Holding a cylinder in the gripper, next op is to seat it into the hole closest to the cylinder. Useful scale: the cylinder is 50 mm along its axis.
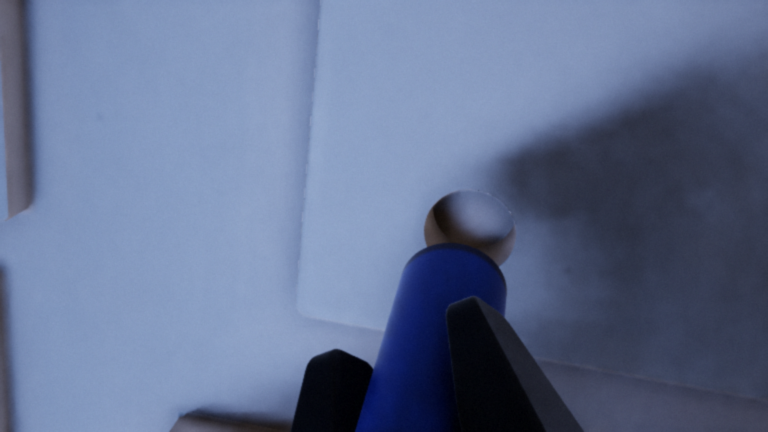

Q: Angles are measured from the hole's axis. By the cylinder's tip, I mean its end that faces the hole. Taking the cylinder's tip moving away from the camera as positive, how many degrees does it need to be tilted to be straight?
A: 8.0°

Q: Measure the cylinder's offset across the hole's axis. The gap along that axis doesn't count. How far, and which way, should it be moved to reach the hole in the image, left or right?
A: 1 mm right

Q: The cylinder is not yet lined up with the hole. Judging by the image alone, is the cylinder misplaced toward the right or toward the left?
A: Toward the left

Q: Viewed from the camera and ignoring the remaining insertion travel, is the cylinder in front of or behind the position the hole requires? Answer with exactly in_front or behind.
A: in_front

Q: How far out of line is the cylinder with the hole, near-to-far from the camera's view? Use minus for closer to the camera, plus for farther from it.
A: -2 mm
